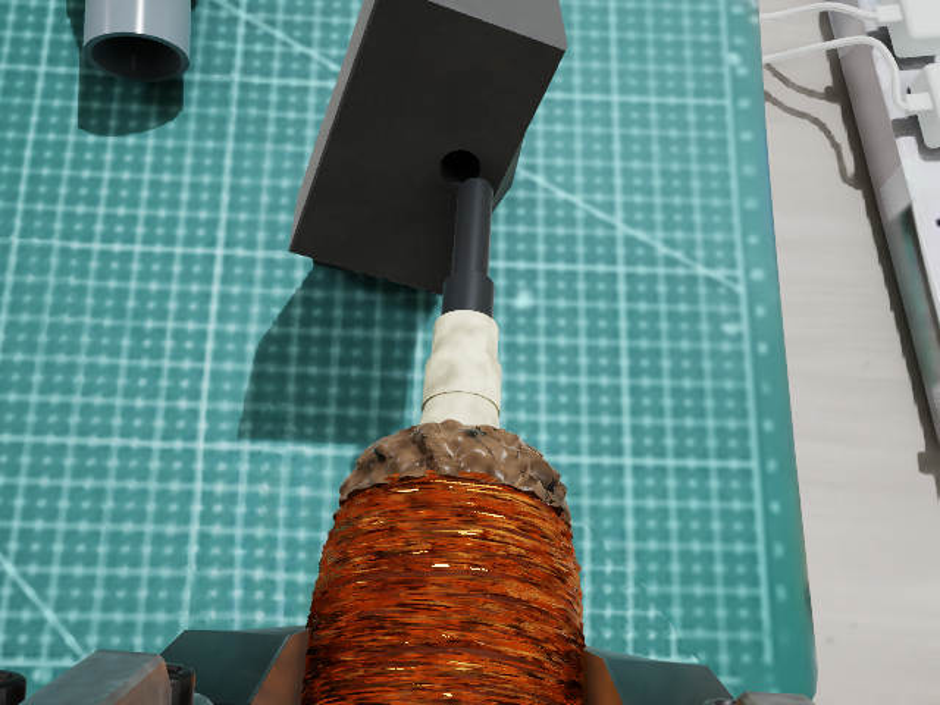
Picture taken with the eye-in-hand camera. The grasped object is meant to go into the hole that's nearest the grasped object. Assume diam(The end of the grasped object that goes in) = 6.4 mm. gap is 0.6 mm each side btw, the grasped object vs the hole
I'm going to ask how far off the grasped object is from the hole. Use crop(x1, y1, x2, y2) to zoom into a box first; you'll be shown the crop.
crop(380, 100, 600, 320)
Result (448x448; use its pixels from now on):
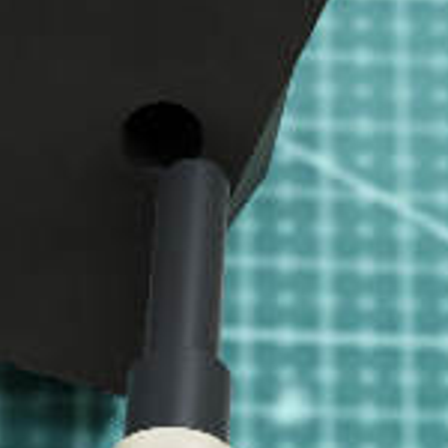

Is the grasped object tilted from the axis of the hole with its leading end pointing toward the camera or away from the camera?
Toward

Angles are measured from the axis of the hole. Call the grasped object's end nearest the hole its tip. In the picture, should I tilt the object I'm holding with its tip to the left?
Yes

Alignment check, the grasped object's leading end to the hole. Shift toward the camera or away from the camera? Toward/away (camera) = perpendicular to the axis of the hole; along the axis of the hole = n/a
Toward

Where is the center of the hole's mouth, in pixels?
[162, 138]

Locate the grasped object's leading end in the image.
[194, 178]

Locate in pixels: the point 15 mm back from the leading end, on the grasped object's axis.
[185, 306]

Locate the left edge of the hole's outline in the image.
[119, 139]

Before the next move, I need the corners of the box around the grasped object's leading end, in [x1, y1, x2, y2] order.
[158, 153, 229, 202]

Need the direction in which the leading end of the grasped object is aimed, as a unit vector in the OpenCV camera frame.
[0.05, -0.83, 0.56]

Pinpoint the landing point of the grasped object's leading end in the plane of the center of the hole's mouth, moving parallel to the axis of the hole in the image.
[193, 162]

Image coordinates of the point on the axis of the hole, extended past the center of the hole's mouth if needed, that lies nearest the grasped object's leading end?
[162, 153]

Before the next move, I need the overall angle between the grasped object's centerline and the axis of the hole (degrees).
13.4
